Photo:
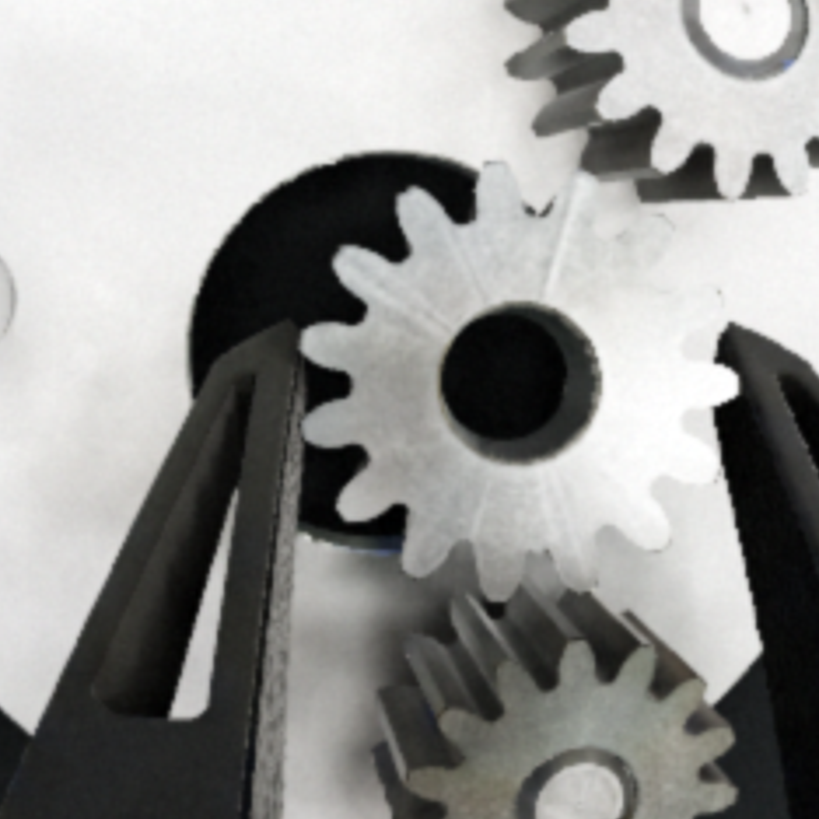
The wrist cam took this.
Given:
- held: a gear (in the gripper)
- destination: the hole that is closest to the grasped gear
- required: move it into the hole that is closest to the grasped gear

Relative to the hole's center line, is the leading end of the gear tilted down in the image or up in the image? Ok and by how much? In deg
6° down

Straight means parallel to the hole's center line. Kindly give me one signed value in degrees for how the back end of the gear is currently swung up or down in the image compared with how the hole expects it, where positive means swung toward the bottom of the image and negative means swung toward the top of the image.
-6°

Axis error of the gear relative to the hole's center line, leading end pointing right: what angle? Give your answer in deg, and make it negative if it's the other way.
11

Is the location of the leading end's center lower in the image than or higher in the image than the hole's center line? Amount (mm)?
1.6 mm lower

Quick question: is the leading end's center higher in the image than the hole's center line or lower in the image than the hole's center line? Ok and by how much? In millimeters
1.6 mm lower
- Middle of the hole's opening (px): (392, 355)
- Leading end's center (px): (503, 376)
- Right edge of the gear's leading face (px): (682, 375)
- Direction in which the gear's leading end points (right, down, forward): [0.00, -0.19, 0.98]
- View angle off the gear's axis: 4°

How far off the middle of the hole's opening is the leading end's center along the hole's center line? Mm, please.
Unclear from nearly end-on: roughly 4 to 19 mm. A side view would help.
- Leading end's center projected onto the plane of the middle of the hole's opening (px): (482, 366)
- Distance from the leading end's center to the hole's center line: 11.4 mm
